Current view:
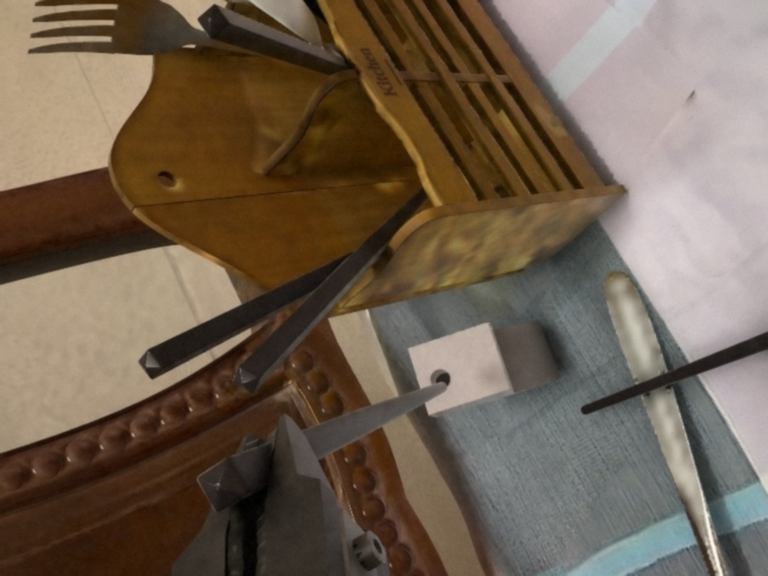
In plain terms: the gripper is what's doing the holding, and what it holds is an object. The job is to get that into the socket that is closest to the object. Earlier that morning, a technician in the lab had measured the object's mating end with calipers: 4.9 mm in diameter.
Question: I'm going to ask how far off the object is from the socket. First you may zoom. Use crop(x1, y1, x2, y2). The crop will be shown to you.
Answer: crop(400, 350, 500, 450)
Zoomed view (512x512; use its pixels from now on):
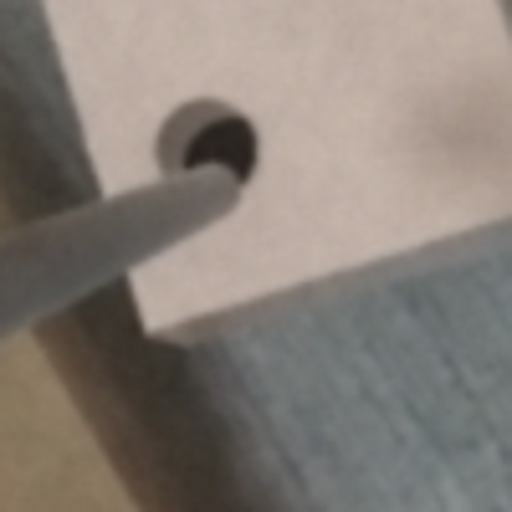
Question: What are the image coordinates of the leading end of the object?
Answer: [216, 189]
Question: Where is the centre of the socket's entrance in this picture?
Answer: [206, 149]
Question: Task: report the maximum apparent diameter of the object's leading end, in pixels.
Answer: 56 px
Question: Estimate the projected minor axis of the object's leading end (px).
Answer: 54 px
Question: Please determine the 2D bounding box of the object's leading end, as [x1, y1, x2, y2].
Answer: [189, 162, 243, 217]
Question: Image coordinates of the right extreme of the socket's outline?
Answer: [258, 148]
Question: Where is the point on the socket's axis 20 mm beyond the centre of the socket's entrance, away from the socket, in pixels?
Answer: [179, 132]
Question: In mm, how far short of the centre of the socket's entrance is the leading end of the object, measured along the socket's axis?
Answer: Unclear from nearly end-on: probably 0 to 41 mm. A side view would settle it.
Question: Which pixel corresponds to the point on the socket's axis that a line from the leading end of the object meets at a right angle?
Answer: [168, 124]
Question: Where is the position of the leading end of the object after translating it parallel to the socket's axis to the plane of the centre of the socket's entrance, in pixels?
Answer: [251, 210]
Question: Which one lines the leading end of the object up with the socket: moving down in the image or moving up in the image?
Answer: up
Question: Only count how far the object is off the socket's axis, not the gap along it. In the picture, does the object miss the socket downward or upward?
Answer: It misses downward in the picture.
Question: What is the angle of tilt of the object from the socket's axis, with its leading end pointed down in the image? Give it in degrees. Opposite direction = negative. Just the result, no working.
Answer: -8
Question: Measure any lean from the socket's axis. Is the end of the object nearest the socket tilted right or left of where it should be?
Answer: right
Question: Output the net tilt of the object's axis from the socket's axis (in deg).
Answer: 8°
